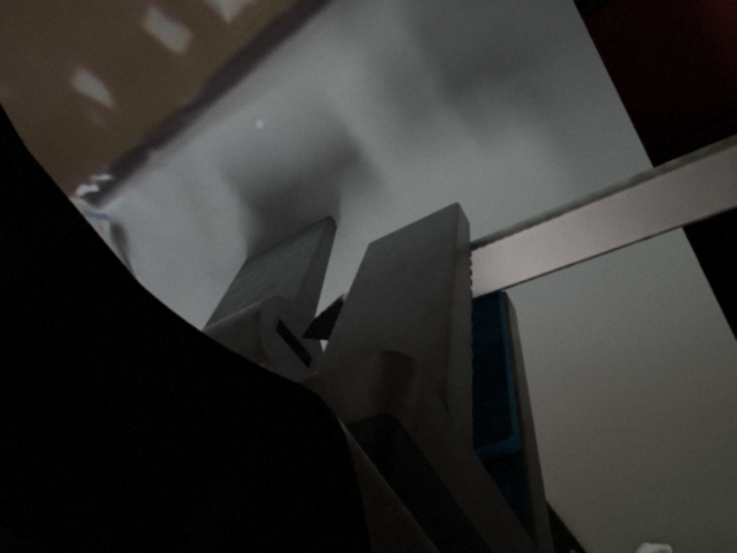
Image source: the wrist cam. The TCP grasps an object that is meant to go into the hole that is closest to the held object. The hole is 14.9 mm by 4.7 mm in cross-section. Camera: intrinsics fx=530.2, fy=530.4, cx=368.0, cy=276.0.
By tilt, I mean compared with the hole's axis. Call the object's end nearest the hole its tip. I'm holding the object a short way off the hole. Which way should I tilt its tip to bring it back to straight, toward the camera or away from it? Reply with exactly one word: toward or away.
toward
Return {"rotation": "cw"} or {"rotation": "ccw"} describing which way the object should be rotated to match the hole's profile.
{"rotation": "ccw"}
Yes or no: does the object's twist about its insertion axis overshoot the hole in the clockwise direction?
Yes
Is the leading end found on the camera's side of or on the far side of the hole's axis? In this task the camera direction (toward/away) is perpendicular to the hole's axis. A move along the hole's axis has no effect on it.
Camera's side
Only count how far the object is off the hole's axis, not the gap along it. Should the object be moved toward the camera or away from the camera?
away from the camera
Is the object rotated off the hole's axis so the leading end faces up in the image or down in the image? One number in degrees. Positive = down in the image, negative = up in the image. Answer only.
-2.8
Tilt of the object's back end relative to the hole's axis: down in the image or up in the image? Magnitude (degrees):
Down, 2.8 degrees
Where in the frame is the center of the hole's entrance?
(294, 344)
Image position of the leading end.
(300, 337)
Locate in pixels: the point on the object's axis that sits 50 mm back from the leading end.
(480, 269)
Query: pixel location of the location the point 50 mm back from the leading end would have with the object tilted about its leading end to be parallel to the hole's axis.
(479, 257)
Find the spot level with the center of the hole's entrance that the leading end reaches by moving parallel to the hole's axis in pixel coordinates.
(286, 344)
